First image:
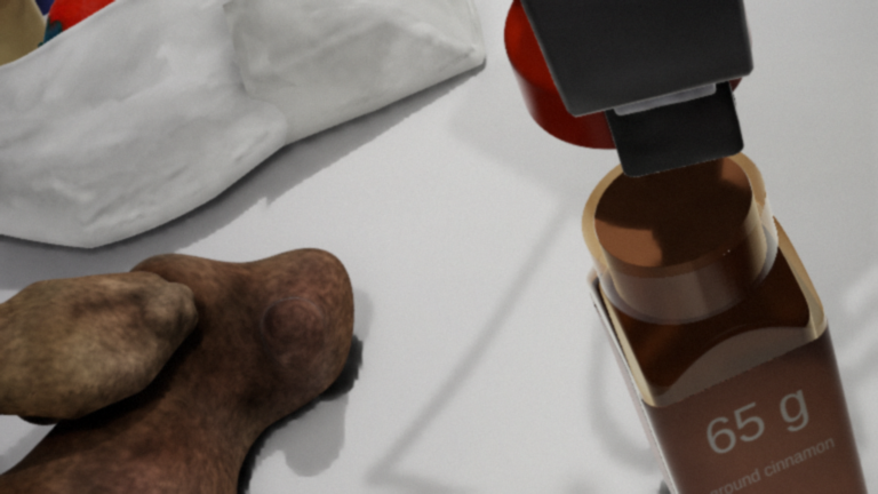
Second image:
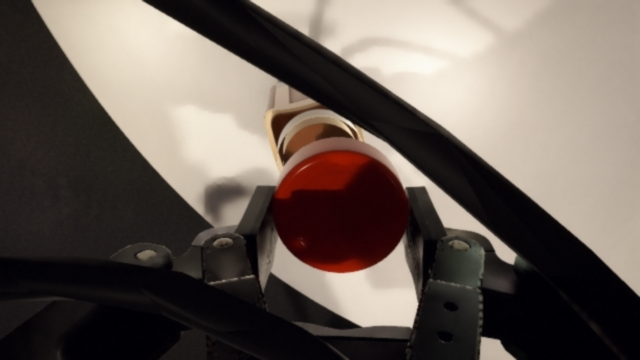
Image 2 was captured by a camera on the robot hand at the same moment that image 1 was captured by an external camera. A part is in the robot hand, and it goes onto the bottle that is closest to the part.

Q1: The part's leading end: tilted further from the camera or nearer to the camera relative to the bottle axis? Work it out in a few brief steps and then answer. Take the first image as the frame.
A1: Leading end at (634, 62)
10 mm back along its center line: (623, 24)
If it were straight, that would be at (622, 21)
The difference has a component of 2.6 px nearer to the camera
At about 3.25 px/mm, that's 2.6 / 3.25 = 0.8 mm
Its tail end leans asin(0.8 / 10) = 5° that way, so its leading end points further from the camera
Answer: Further
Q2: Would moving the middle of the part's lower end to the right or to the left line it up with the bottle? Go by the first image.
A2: Left
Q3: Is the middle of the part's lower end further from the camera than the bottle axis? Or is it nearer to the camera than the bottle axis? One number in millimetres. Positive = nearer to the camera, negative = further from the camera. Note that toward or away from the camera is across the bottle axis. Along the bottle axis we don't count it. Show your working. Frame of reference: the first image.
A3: The first image: leading end at (634, 62), bottle at (671, 205)
The second image: leading end at (338, 197), bottle at (322, 161)
Let g be the gap along the axis, d the offset away from the first image's camera, and s the offset to the right in the first image
s ≈ 1.6 mm
In the first image it looks 28.0 mm out along the axis: 0.72 g + 0.69 d = 28.0
In the second image it looks 3.0 mm across the axis (right is positive): 0.99 d - 0.1 s = 3.0
Solving: g = 35.8 mm, d = 3.2 mm
Answer: -3.2
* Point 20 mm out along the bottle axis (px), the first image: (649, 135)
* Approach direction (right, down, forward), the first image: [0.33, 0.67, 0.67]
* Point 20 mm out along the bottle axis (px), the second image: (326, 178)
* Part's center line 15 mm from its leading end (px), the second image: (340, 216)
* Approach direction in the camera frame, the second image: [-0.06, -0.36, 0.93]
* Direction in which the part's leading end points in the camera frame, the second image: [0.01, -0.37, 0.93]
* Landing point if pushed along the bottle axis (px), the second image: (330, 164)
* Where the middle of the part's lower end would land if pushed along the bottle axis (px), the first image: (675, 192)
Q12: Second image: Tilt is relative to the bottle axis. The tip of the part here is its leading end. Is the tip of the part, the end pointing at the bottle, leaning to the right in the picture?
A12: Yes
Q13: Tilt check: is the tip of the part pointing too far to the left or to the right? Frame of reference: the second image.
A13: right
